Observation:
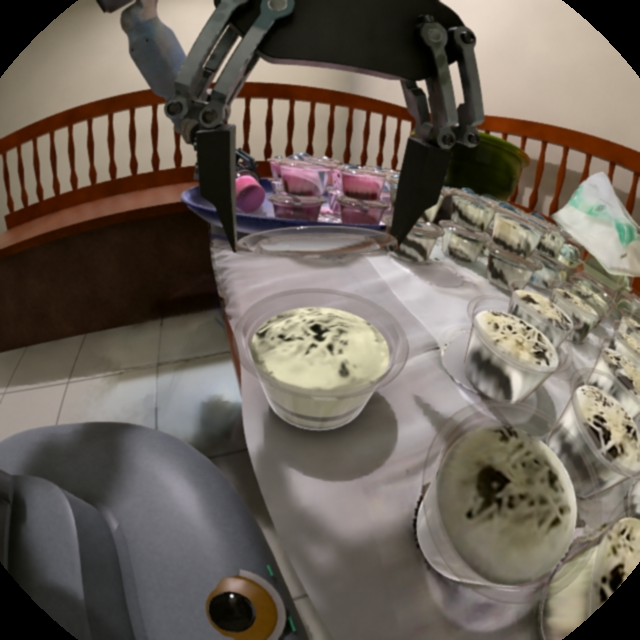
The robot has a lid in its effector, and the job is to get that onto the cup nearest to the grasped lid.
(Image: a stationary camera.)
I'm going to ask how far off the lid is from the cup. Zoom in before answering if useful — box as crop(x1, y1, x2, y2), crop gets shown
crop(150, 160, 490, 500)
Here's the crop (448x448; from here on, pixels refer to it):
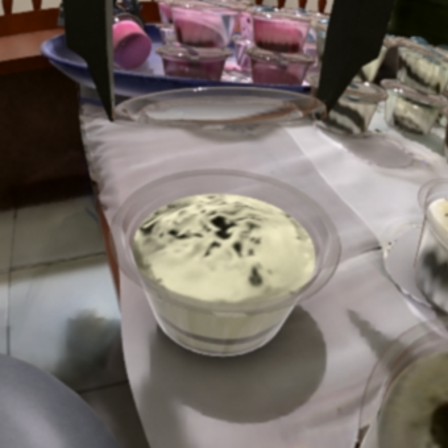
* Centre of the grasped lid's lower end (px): [219, 119]
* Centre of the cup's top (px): [226, 223]
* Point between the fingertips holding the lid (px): [217, 126]
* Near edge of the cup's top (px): [222, 315]
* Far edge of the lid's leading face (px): [224, 128]
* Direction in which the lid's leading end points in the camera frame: [0.02, 0.99, 0.13]
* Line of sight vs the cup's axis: 53.8 degrees
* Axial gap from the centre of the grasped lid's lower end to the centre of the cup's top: 25.5 mm
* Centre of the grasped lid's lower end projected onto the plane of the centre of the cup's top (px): [215, 177]
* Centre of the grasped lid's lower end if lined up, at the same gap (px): [232, 155]
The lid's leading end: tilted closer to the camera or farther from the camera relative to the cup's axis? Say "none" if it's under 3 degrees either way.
Closer
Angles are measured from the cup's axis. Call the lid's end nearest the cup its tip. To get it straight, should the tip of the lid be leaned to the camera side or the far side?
Lean it 26.9° to the far side.
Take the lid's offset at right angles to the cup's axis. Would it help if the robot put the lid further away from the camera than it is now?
No
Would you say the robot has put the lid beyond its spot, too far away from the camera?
Yes
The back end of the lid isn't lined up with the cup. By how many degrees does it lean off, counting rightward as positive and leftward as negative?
-5.5°
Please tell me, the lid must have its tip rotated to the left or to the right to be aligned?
To the left.
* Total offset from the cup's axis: 31.9 mm
